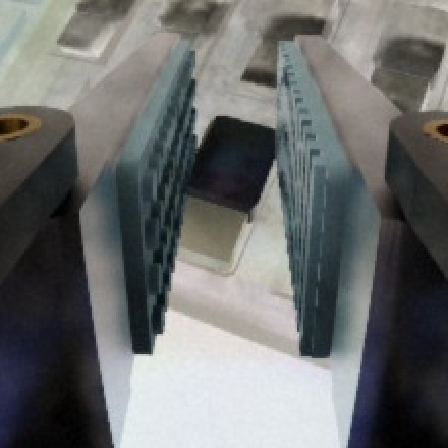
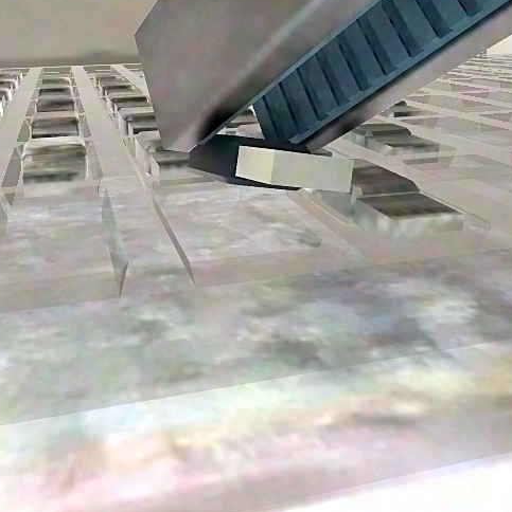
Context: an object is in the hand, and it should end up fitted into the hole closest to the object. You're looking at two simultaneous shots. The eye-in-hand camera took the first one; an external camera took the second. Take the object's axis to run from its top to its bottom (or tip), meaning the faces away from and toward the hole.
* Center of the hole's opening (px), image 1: x=220, y=185
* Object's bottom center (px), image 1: x=224, y=199
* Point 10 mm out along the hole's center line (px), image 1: x=205, y=163
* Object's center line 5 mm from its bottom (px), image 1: x=224, y=185
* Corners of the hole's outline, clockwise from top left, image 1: x=212, y=104, x=295, y=124, x=229, y=278, x=144, y=247
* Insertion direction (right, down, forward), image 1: [0.24, 0.42, 0.88]
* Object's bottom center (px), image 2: x=256, y=185
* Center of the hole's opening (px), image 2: x=221, y=208
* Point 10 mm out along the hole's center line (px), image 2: x=221, y=149
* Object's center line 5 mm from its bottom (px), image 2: x=260, y=153
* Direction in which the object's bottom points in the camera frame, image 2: [-0.13, 0.99, 0.03]
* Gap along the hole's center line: 4.9 mm
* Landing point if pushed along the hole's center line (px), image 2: x=255, y=214
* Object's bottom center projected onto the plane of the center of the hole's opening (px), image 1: x=231, y=209

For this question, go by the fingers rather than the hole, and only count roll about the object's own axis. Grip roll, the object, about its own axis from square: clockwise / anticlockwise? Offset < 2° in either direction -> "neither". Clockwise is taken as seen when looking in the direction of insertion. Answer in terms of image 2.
Clockwise

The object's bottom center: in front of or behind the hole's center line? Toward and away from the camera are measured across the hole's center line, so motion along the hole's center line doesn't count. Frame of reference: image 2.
In front

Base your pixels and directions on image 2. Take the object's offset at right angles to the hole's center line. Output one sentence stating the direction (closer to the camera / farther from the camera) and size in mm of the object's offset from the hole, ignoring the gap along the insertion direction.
The object is 2.4 mm closer to the camera.

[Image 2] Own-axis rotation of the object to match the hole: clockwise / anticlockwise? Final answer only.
Clockwise

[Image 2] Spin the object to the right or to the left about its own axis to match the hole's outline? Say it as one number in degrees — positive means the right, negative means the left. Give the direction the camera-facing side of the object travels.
-6

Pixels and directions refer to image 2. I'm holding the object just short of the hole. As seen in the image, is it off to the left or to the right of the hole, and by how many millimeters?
To the right, 5.5 mm

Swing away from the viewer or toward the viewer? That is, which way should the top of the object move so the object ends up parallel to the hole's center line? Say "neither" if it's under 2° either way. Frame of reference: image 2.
Toward

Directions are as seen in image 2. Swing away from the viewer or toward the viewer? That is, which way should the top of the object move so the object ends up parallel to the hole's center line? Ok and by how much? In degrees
Toward, 14°

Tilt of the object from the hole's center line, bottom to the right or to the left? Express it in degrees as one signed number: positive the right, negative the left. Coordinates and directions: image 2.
-7

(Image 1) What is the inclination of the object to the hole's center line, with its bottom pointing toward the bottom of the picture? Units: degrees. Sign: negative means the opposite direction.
6

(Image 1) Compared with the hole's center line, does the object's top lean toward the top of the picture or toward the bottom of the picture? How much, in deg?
Up, 6°
